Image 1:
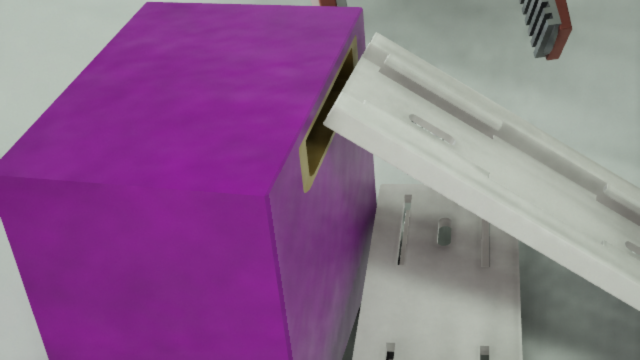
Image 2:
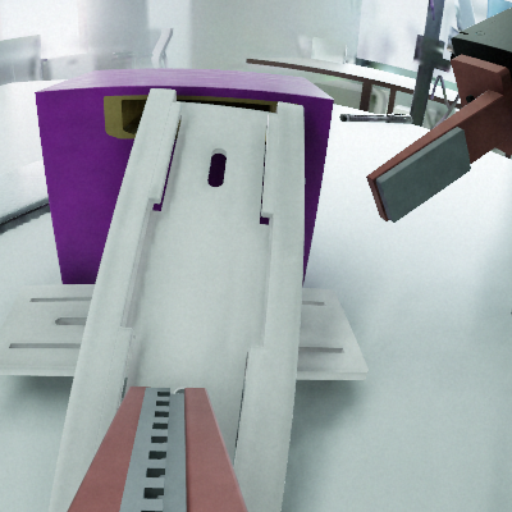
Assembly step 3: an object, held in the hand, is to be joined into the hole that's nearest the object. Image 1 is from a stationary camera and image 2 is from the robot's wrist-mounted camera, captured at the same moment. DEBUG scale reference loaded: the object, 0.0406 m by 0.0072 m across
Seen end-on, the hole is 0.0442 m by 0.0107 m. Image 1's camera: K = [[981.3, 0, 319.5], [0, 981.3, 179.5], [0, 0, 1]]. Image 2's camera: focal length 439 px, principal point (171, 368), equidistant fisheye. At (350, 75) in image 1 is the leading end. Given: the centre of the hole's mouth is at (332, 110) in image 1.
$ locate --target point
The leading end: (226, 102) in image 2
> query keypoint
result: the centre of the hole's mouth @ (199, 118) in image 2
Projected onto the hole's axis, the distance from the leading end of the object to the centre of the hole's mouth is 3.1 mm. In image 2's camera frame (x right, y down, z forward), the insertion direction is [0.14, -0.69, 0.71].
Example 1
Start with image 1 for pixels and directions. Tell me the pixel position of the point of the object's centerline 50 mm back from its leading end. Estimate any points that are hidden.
(531, 182)

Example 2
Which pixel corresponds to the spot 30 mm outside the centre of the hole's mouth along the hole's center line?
(460, 117)

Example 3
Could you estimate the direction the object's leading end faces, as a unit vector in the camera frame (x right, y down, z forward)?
[-0.86, -0.51, -0.03]

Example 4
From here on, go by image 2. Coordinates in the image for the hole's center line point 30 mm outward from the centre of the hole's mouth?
(188, 143)

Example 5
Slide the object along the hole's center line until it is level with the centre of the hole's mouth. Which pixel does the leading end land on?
(226, 101)

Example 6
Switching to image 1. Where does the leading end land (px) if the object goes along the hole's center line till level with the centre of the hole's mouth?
(337, 74)

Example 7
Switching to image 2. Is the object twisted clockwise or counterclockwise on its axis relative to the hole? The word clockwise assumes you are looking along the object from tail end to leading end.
Clockwise

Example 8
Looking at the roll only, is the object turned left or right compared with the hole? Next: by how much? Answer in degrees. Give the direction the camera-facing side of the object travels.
Right, 3°

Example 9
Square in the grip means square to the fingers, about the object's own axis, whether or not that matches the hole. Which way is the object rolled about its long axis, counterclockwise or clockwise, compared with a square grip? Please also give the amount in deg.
Counterclockwise, 2°

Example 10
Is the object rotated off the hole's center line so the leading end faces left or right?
Right

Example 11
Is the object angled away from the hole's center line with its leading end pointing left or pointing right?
Right

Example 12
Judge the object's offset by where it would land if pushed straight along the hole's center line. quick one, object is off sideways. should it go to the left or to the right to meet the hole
to the left

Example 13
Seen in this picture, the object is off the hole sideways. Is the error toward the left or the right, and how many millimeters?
Toward the right, 7.2 mm

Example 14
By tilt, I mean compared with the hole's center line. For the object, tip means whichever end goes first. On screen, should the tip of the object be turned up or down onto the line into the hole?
down

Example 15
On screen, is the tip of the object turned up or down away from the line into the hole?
up

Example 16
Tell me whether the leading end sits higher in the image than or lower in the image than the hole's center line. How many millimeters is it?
Higher, 5.6 mm

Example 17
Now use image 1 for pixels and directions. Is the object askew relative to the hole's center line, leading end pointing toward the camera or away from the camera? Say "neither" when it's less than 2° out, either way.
Toward

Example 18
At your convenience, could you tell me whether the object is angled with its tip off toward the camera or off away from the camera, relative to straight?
Toward
